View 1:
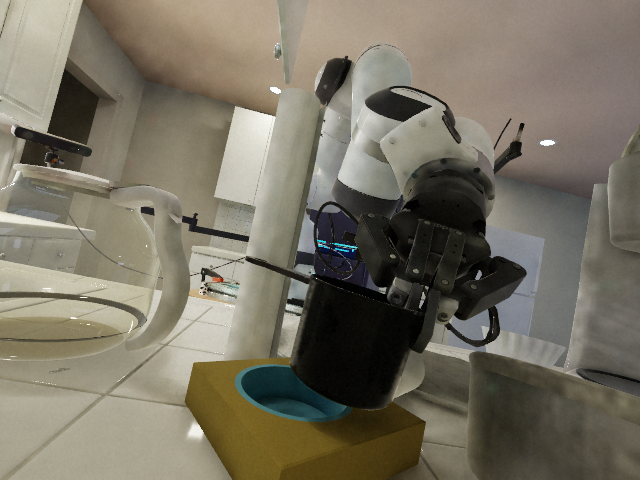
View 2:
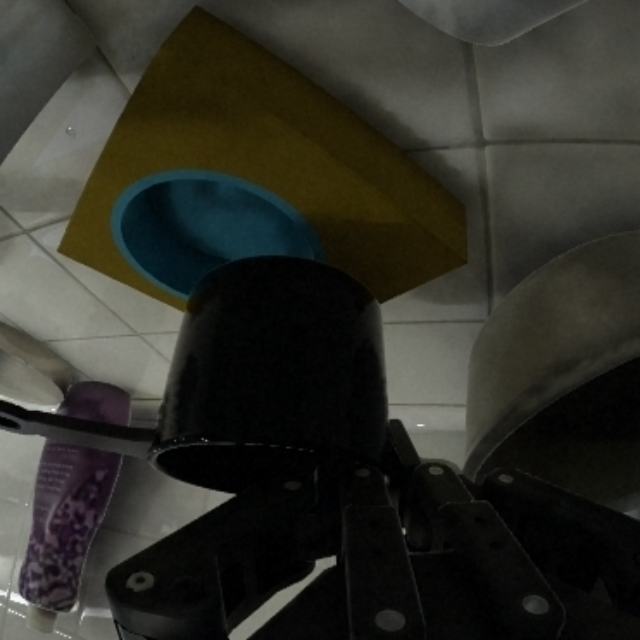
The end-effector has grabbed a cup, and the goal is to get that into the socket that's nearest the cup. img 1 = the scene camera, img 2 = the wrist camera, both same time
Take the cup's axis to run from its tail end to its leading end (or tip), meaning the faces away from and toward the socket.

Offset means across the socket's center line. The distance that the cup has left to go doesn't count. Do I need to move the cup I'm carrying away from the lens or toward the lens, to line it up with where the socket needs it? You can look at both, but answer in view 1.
I need to move it away from the lens.

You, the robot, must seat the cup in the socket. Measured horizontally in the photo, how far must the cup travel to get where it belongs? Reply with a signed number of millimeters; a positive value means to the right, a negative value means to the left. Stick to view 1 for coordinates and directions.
-28.3 mm

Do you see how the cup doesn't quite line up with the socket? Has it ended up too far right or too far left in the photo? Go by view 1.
It's ended up too far right.

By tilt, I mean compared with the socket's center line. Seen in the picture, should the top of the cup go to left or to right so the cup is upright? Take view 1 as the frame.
left
